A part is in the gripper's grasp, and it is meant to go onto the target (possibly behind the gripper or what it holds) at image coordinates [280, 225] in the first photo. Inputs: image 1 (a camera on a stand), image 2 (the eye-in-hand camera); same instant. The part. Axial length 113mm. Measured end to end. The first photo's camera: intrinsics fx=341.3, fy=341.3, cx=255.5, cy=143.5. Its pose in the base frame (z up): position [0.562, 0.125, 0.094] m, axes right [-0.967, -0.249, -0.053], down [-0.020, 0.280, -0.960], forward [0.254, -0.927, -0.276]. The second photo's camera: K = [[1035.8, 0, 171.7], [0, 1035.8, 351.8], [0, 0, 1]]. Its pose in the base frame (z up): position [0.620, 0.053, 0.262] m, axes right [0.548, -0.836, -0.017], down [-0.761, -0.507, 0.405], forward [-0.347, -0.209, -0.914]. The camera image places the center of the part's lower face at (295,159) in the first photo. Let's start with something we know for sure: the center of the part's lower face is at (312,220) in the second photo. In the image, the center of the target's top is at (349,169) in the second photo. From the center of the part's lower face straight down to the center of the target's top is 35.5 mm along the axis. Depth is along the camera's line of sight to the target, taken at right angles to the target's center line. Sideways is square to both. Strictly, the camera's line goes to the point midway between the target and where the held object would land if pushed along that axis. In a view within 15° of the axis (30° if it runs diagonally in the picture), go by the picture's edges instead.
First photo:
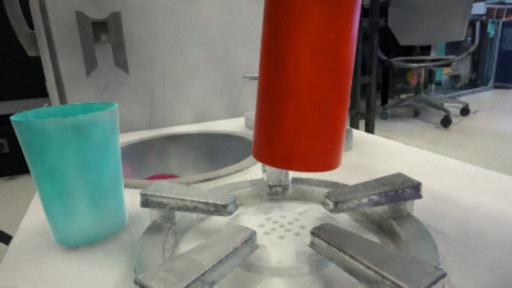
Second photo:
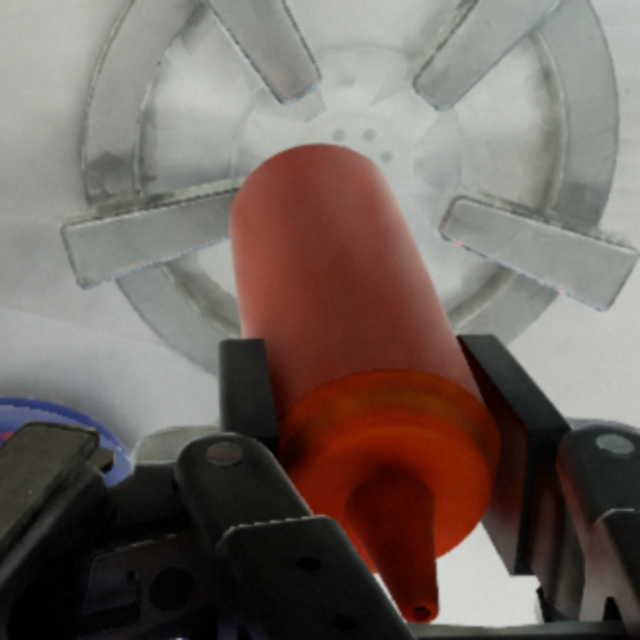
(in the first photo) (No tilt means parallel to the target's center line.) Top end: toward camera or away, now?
away
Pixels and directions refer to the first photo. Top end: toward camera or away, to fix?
toward
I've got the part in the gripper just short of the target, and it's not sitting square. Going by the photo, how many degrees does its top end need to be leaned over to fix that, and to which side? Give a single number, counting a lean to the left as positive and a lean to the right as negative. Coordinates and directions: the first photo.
7°
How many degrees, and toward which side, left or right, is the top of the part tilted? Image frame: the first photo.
7 degrees, right
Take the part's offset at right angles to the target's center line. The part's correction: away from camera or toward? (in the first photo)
Away from the camera.
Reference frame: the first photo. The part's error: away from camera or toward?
Toward the camera.
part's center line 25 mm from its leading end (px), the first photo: (302,97)
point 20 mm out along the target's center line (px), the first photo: (279,185)
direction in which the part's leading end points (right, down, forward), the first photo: [-0.08, 0.97, 0.22]
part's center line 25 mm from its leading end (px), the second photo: (326,275)
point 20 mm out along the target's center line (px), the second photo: (362,190)
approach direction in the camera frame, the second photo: [0.02, -0.40, 0.91]
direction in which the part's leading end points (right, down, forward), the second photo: [0.00, -0.53, 0.85]
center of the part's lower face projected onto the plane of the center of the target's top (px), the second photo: (296,178)
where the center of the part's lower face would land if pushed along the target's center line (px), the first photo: (297,238)
